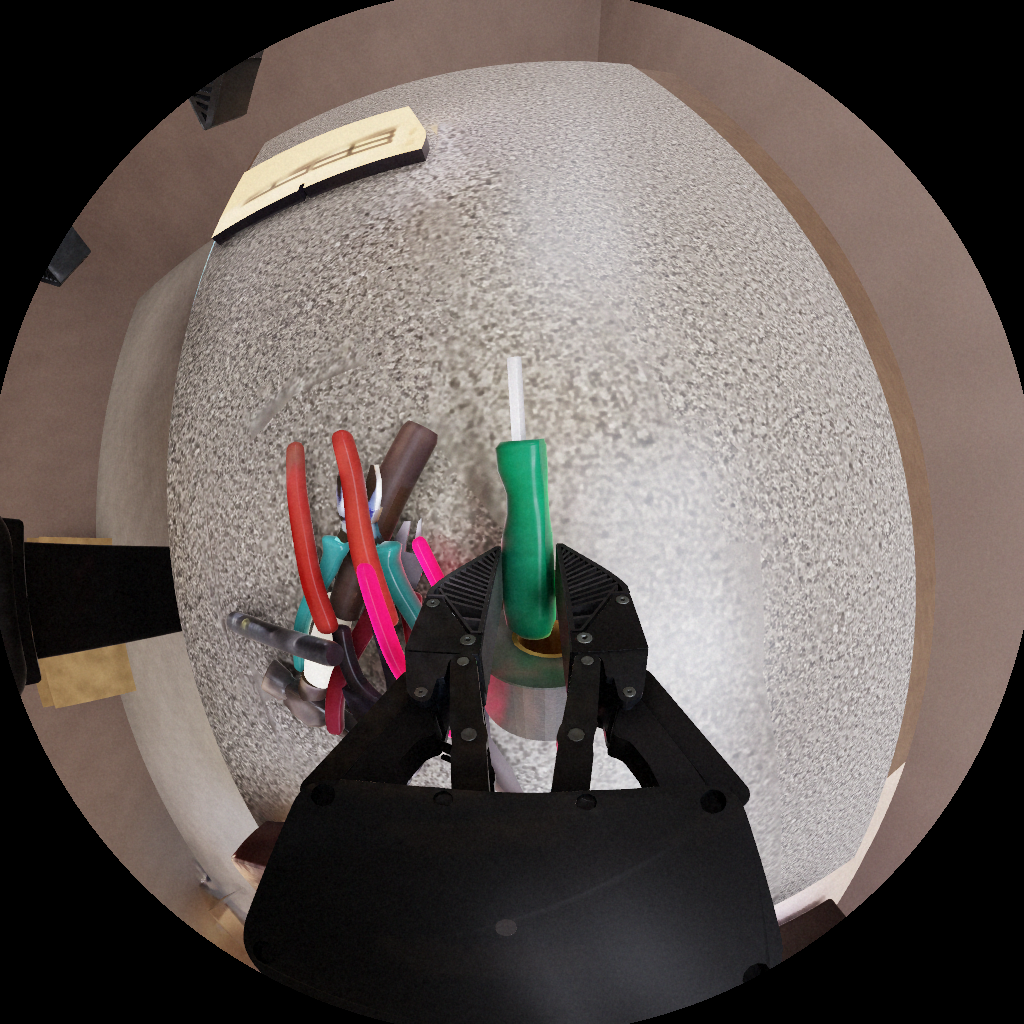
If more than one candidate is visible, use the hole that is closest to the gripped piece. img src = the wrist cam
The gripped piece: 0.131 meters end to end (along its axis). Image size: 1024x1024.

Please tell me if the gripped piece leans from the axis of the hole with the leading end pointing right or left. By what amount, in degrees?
right, 1 deg
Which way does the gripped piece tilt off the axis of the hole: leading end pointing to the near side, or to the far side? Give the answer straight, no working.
near side
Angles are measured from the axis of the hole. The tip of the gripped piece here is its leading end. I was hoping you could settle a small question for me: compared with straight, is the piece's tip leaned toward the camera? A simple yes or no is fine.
Yes
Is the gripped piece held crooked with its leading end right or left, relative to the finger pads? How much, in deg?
right, 2 deg
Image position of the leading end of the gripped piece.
(533, 634)
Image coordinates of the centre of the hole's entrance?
(546, 637)
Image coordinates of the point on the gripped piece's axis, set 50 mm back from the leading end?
(528, 539)
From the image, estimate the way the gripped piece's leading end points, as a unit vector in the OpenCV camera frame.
[0.07, 0.97, 0.22]
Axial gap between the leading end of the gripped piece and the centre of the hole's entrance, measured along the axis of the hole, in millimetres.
2 mm
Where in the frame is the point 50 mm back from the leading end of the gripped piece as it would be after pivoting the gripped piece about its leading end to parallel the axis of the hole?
(529, 543)
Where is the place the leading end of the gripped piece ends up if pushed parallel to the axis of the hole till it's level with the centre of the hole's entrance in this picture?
(533, 637)
